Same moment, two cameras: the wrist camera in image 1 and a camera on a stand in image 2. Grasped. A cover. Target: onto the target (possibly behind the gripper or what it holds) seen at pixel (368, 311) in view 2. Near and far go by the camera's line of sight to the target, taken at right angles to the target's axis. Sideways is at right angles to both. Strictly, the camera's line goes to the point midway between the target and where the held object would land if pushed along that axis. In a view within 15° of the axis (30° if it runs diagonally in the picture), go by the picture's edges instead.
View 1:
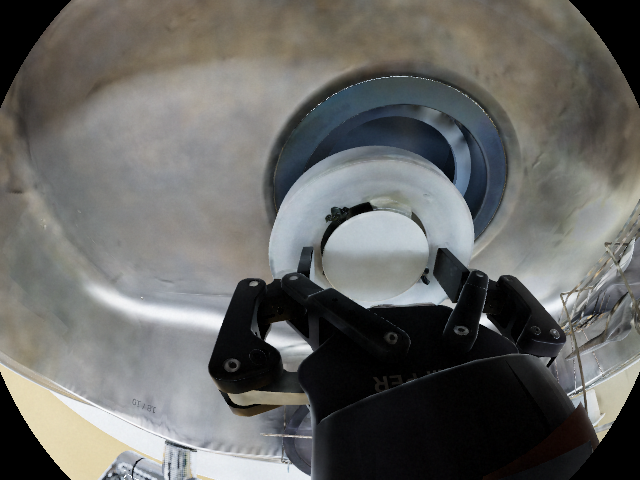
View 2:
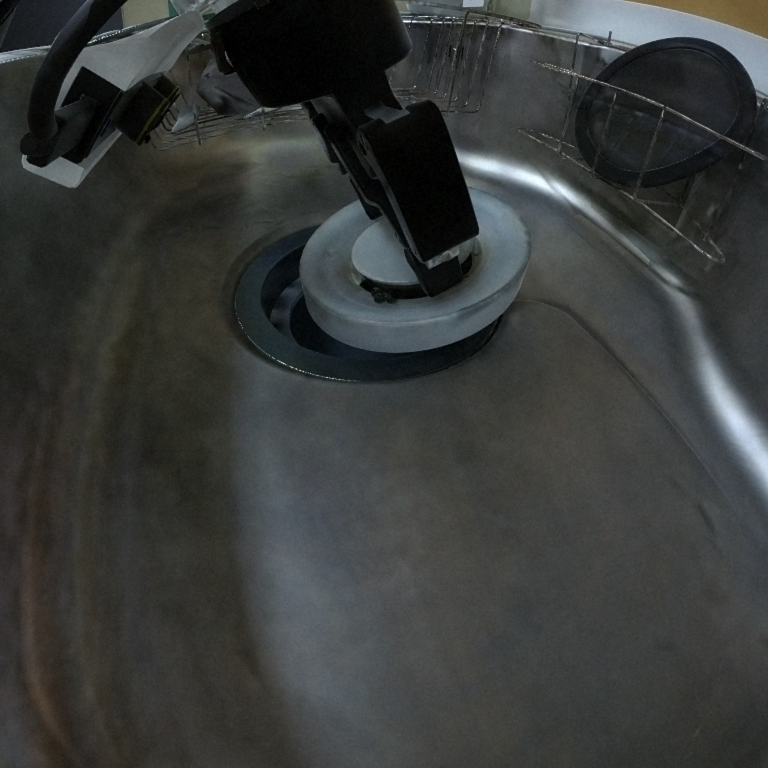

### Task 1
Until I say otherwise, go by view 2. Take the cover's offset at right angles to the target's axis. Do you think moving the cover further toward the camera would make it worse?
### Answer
Yes

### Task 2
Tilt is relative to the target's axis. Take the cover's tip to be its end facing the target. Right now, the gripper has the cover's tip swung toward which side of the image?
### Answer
Right

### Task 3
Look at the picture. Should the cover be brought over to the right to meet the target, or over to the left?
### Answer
left

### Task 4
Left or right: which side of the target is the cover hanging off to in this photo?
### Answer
right

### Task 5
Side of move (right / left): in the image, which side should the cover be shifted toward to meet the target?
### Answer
Left

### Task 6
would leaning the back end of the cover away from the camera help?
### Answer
yes

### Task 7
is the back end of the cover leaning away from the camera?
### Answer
no
